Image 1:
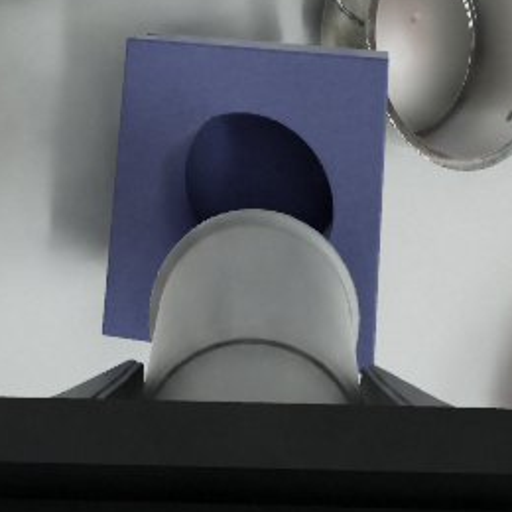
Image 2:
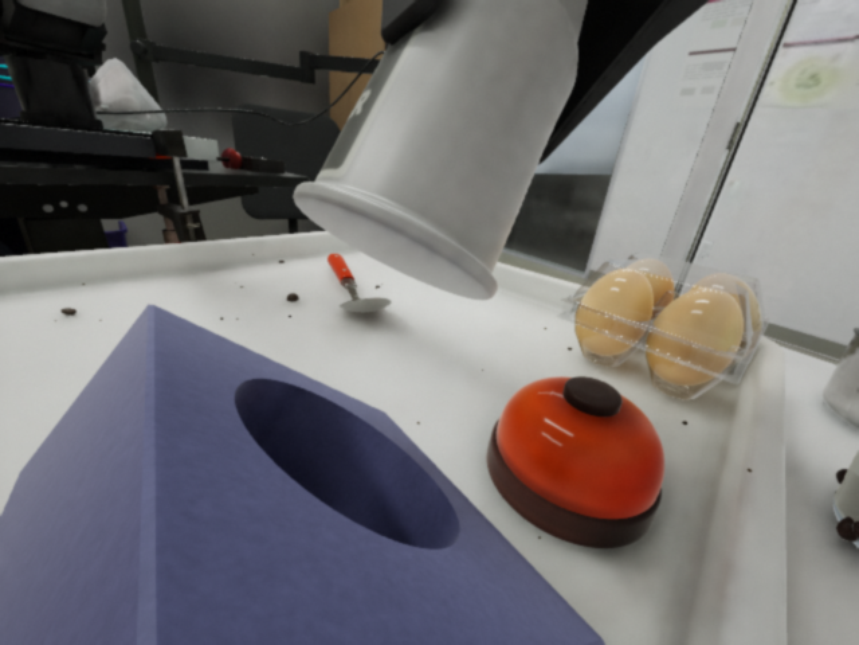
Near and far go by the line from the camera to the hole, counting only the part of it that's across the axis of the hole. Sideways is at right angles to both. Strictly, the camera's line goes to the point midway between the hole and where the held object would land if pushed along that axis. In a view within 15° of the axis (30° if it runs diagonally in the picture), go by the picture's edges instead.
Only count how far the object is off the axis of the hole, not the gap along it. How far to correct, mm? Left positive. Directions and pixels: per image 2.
-16.1 mm
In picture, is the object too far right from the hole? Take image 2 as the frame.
No
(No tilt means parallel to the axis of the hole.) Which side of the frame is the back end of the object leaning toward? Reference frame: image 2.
Left
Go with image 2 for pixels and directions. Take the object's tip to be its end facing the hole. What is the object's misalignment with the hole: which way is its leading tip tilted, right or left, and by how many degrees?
Right, 9.3 degrees
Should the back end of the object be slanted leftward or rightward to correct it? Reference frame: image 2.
It should be slanted rightward.
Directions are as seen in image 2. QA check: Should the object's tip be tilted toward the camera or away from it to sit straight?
The tip should be tilted 2.1° toward the camera.
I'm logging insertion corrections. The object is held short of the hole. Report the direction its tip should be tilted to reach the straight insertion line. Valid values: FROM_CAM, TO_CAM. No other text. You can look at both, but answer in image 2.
TO_CAM
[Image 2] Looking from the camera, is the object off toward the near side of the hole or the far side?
Far side
